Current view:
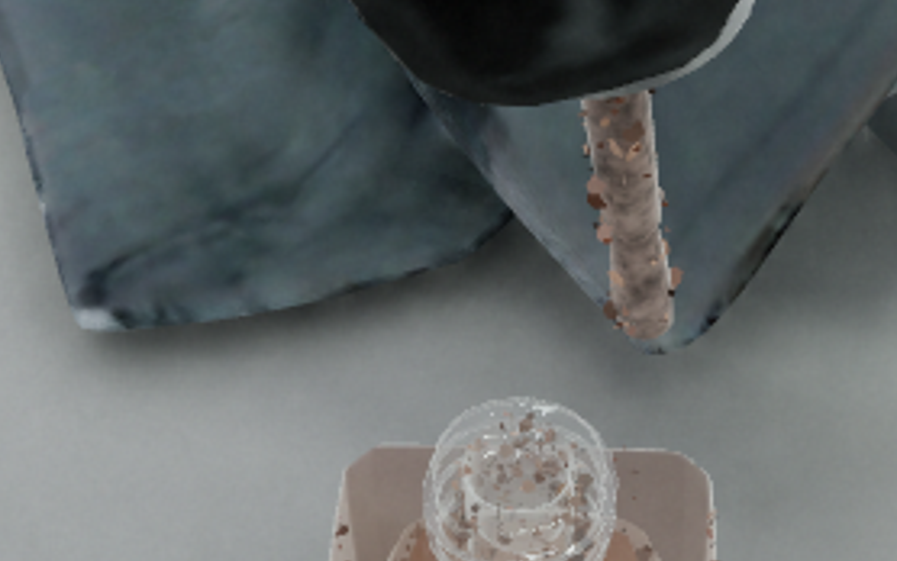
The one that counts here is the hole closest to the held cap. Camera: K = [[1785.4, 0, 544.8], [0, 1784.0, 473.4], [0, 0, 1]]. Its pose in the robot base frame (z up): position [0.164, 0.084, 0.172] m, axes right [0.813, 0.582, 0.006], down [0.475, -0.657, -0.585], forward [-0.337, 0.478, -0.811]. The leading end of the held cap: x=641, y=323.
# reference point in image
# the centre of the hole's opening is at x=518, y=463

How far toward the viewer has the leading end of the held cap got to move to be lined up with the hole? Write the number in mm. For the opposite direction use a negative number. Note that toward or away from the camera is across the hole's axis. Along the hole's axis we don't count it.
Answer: 5
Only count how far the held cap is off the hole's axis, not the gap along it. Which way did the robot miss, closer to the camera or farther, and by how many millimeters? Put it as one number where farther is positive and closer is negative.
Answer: +5 mm
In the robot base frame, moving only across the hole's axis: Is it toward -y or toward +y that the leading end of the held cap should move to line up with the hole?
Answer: -y
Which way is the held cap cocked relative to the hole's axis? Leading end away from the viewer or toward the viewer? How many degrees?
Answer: away, 2°
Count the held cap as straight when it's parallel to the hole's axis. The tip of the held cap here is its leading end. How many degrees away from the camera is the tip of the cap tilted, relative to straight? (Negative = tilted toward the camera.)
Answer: 2°
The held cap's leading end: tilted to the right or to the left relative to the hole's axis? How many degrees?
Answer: right, 8°
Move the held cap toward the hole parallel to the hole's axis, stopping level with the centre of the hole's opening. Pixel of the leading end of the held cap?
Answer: x=635, y=399
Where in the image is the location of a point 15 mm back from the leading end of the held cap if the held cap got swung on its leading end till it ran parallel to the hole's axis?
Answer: x=655, y=134
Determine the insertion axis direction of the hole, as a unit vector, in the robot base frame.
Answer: [0.00, 0.00, -1.00]
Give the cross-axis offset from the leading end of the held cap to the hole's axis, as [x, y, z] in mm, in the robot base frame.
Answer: [-3.0, -8.2, 0.0]
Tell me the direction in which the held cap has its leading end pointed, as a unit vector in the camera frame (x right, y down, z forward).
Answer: [0.13, 0.56, 0.82]
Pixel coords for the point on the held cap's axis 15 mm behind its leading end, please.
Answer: x=615, y=141
